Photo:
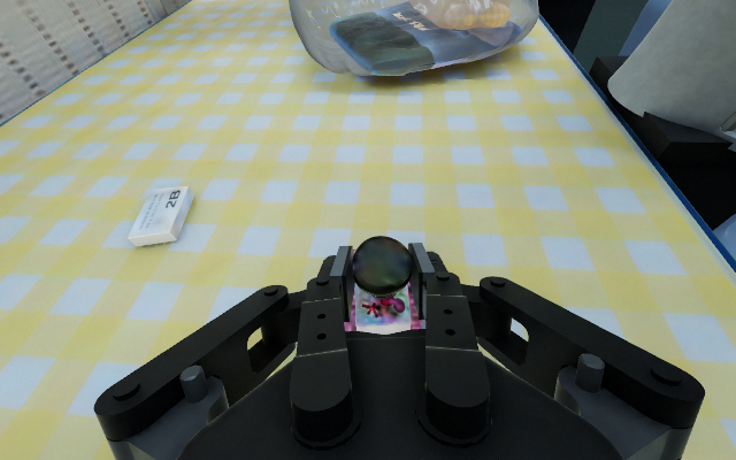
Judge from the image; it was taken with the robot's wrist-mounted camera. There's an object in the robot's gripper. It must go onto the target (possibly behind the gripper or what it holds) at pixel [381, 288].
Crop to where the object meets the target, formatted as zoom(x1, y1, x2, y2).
zoom(300, 210, 460, 370)
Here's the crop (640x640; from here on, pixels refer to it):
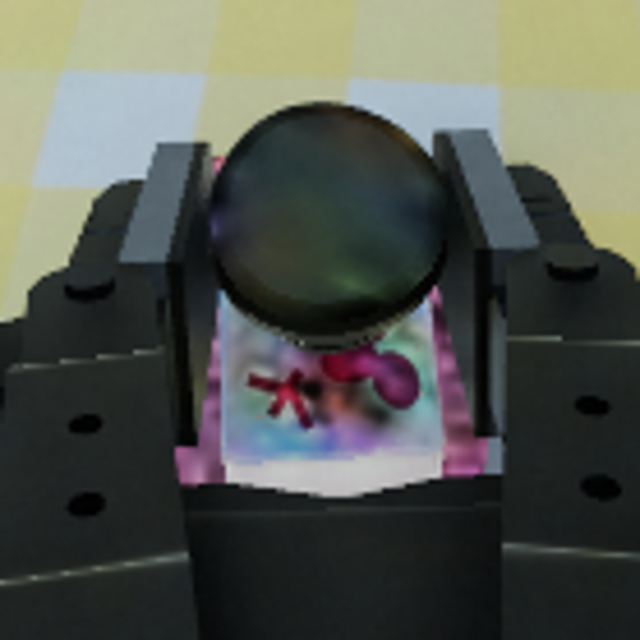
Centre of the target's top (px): [325, 312]
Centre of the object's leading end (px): [325, 282]
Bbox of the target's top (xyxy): [218, 183, 449, 462]
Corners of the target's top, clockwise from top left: [218, 194], [415, 183], [449, 450], [220, 462]
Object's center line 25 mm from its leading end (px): [323, 214]
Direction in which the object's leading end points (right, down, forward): [0.05, 0.48, 0.88]
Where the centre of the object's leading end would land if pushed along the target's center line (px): [326, 300]
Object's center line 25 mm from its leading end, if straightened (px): [321, 180]
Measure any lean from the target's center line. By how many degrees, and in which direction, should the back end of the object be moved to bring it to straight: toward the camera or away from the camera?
11°, away from the camera
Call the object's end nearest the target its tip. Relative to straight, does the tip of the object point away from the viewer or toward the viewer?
away
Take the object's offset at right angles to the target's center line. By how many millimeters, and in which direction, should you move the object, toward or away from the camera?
1.9 mm toward the camera
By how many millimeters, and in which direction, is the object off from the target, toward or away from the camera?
1.9 mm away from the camera
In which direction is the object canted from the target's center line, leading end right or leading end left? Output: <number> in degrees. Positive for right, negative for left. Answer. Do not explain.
0
